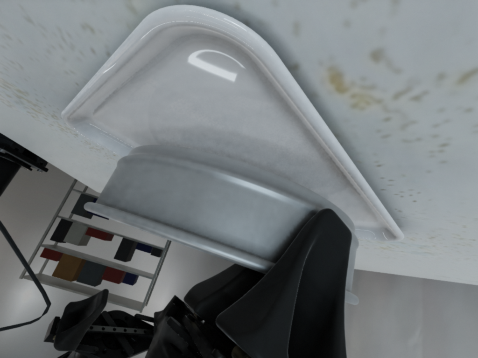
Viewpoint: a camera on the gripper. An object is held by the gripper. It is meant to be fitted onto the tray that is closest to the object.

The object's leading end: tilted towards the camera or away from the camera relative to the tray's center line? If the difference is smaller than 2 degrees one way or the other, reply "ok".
ok

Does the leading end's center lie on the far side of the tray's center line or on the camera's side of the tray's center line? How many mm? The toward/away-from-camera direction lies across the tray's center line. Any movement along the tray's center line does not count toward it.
Unclear from this view: probably between 8 mm to the far side and 21 mm to the far side. A closer look or another angle would help.

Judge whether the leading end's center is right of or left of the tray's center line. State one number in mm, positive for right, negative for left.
-3

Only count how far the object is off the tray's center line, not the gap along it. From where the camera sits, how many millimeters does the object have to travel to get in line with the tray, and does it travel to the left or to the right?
3 mm, to the right

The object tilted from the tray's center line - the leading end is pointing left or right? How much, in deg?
1.8 degrees right

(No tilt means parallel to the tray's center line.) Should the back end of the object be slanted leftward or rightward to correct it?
It should be slanted rightward.
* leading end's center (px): [236, 202]
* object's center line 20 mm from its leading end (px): [229, 224]
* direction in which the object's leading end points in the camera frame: [0.31, -0.90, 0.32]
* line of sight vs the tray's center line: 72.9 degrees

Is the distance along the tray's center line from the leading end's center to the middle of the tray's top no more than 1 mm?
no
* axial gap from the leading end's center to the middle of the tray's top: 11 mm
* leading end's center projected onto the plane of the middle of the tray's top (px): [240, 191]
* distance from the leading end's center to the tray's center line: 12 mm
